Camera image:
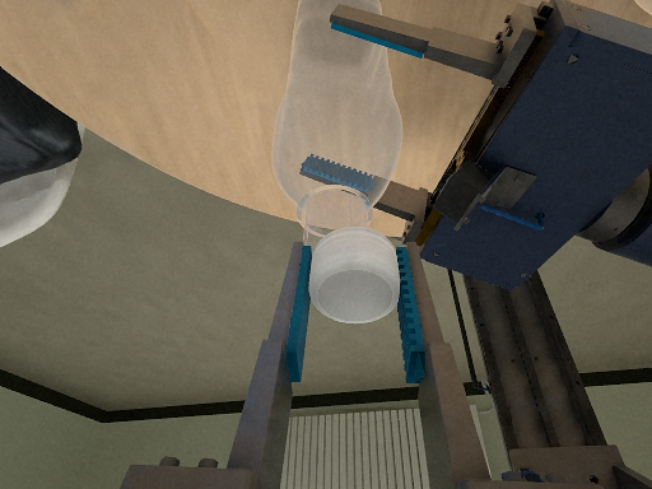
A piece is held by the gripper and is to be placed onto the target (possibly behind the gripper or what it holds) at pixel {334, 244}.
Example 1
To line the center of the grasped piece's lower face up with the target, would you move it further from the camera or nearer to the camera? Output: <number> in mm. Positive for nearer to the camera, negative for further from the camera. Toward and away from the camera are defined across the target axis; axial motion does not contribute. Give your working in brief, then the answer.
Leading end at (354, 256), target at (334, 244)
Gap along the axis ≈ 7.0 mm
Pushed straight on, it lands at (353, 242)
Its miss has a component of 1.5 px nearer to the camera
Scale that way ≈ 1.56 px/mm
Offset = 1.5 / 1.56 = 1.0 mm
=> -1.0
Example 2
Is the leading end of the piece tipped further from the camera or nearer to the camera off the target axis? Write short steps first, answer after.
If it were straight, the piece would be seen about 53° from end-on
It's seen about 41° from end-on
Its tail end leans 53 - 41 = 12° nearer to the camera, so its leading end points further from the camera
=> further
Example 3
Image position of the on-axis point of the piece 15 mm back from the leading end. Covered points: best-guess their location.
(354, 283)
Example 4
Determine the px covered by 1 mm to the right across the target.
2.4
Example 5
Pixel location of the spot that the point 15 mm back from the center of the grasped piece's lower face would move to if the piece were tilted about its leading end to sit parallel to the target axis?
(355, 288)
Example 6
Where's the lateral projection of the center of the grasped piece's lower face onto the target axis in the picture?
(334, 258)
